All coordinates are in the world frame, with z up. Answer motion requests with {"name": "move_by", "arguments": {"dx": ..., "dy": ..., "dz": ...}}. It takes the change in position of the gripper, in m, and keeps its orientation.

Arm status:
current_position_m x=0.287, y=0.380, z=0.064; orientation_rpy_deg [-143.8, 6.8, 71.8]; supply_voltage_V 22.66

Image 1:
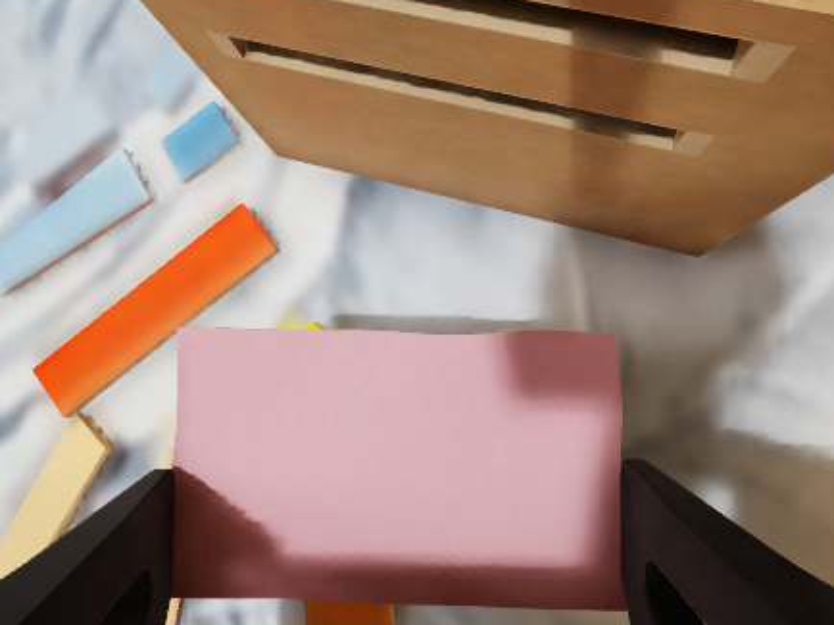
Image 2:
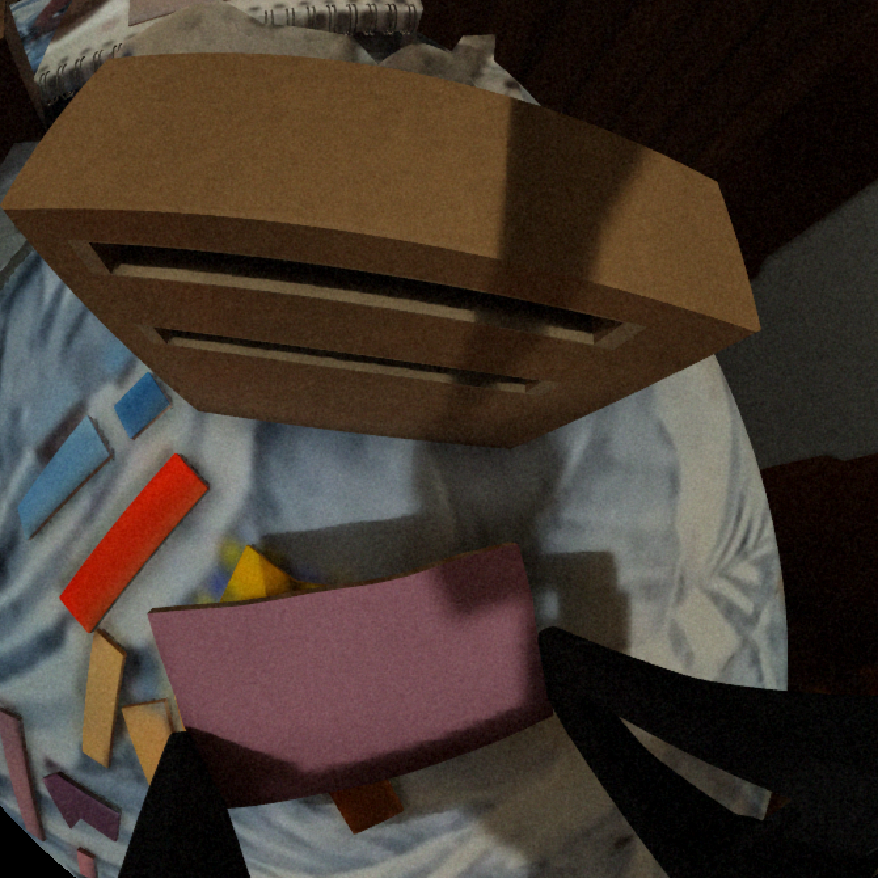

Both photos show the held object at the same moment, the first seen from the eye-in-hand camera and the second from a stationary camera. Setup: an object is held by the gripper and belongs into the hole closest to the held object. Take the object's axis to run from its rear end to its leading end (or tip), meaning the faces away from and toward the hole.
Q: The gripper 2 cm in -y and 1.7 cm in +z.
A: {"name": "move_by", "arguments": {"dx": 0.000, "dy": -0.020, "dz": 0.017}}
